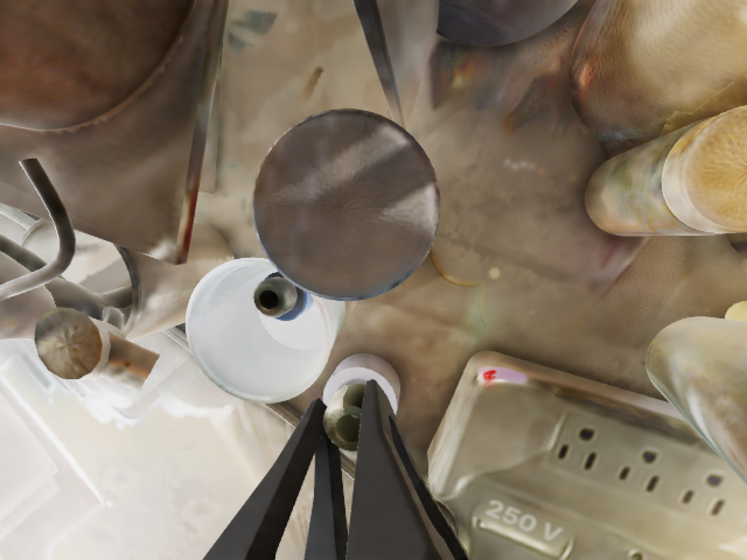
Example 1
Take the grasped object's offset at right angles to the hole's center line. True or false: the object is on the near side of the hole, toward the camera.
True

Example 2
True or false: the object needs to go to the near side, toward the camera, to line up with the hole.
False

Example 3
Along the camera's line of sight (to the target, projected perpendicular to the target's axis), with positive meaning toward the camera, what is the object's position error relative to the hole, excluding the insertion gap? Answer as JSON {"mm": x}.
{"mm": 15.7}
